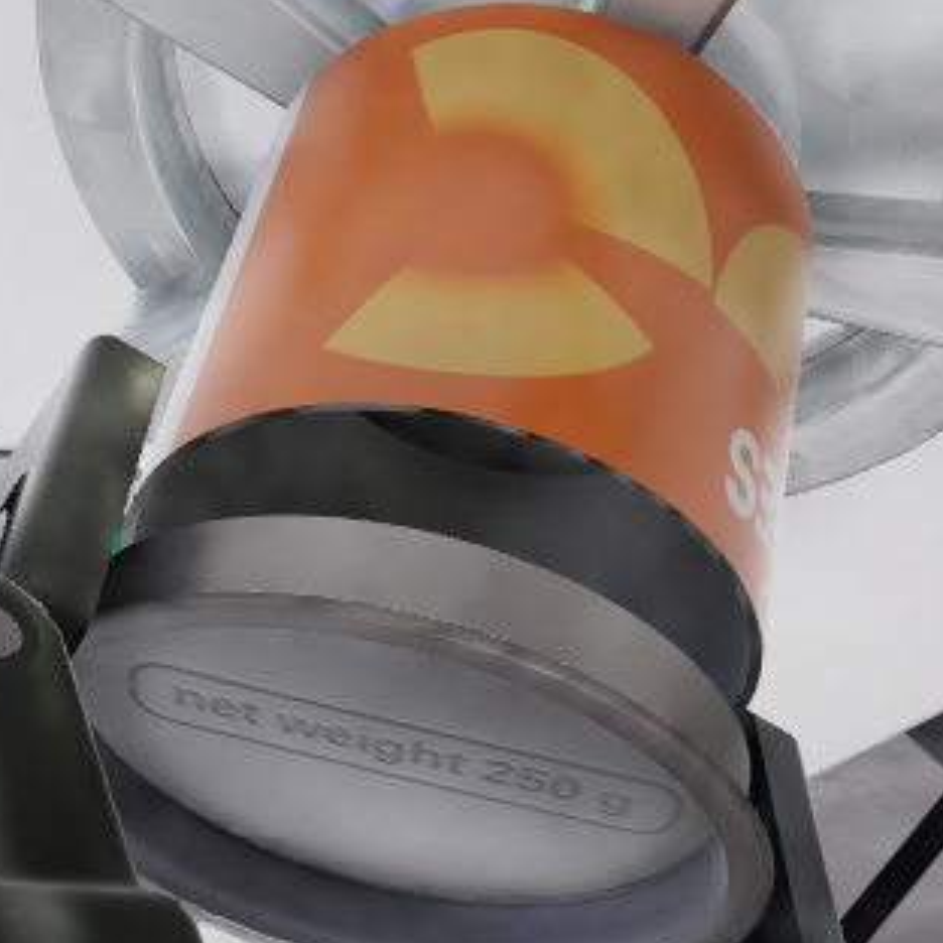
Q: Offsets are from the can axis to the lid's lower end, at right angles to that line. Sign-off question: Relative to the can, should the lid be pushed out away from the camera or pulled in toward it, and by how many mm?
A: Out away from the camera, 13 mm
